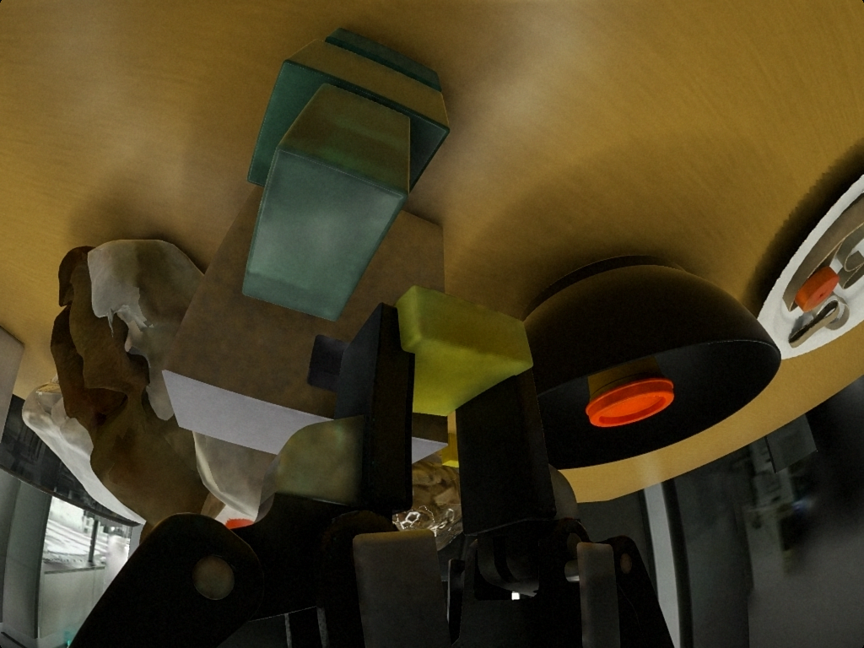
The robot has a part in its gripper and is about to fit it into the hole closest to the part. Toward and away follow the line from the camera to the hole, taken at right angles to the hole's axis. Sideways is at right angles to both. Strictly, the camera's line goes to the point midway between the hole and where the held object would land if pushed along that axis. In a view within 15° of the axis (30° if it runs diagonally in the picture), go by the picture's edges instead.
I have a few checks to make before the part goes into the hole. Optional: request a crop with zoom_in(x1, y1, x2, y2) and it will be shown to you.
zoom_in(290, 230, 560, 500)
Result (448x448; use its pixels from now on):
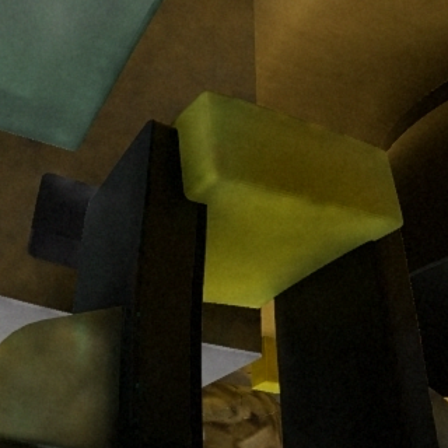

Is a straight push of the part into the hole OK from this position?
No. Tilt the part's rear end 3.1° to the left, pivoting on its leading end. Twist it 7.0° clockwise, as seen from its rear end. Move the part 8.1 mm to the left. Then push it straight in.

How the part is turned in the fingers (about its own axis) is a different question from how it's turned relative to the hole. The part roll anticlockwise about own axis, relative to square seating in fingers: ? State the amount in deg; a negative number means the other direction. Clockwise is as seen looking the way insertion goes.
6.6

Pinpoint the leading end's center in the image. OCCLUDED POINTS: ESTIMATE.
(177, 265)

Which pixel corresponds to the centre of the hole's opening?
(132, 238)

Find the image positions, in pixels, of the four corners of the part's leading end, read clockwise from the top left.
(91, 213), (249, 245), (257, 311), (90, 288)

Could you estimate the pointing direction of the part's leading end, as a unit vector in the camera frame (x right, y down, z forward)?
[-0.54, 0.50, 0.67]

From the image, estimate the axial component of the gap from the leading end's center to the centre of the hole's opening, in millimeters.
4.8 mm

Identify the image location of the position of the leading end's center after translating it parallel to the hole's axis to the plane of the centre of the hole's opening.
(165, 277)

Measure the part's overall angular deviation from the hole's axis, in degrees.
3.7°
